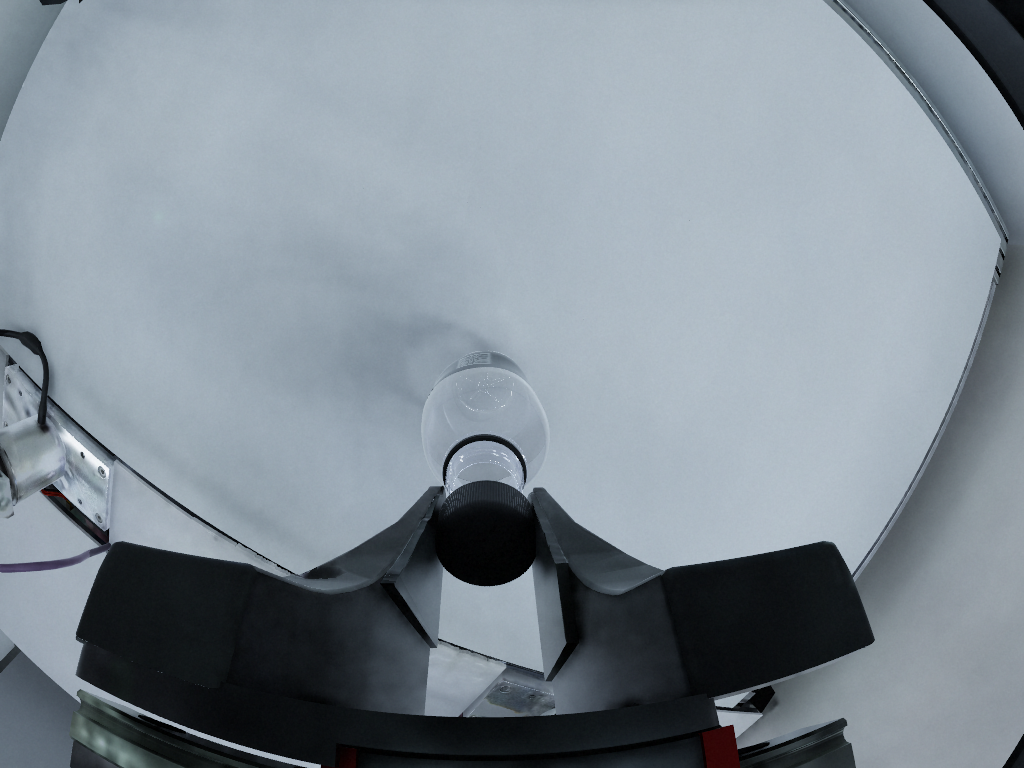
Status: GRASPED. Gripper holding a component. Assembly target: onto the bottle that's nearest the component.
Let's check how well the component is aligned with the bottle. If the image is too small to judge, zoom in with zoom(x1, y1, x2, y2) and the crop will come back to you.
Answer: zoom(420, 440, 580, 600)
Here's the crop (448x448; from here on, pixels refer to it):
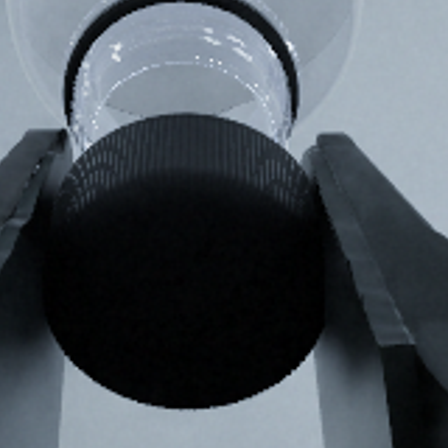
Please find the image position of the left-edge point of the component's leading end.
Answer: (51, 232)
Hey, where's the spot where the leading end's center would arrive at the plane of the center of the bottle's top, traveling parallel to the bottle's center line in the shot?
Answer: (185, 172)
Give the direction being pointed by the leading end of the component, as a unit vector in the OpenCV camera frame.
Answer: [-0.04, -0.23, 0.97]
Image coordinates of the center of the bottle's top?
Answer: (182, 148)
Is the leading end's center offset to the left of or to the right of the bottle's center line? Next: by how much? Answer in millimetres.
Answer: 0 mm
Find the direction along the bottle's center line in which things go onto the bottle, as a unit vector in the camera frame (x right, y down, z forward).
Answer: [-0.06, -0.23, 0.97]
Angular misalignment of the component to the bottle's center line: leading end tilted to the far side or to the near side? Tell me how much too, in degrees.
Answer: 0°
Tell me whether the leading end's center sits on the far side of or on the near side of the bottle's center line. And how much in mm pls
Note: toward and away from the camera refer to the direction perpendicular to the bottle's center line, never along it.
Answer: Far side, 3 mm
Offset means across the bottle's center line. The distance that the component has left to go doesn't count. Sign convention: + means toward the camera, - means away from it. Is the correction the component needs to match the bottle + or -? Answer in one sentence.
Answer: The correction is +.
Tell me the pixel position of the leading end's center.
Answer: (187, 233)
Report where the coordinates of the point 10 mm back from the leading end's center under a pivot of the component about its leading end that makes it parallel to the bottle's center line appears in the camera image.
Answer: (188, 282)
